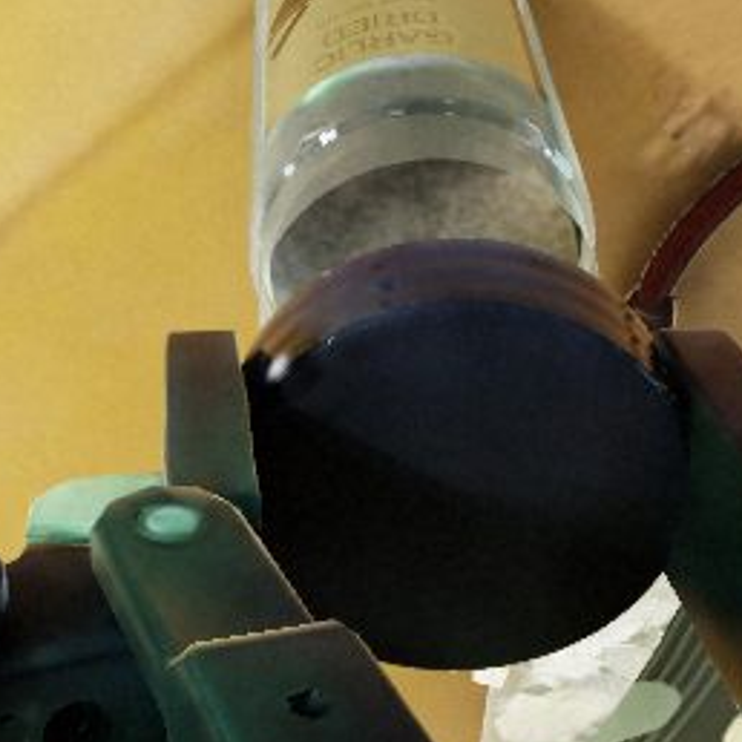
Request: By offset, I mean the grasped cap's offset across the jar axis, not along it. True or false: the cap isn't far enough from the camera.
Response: True
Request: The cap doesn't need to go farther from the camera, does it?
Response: Yes, it does.
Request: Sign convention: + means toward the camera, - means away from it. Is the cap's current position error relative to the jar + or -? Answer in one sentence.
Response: The error is +.
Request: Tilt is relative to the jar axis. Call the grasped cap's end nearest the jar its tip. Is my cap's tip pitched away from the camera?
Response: Yes.
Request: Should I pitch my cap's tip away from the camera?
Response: No.
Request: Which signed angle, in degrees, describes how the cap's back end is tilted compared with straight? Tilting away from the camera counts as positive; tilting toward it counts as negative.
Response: -2.3°
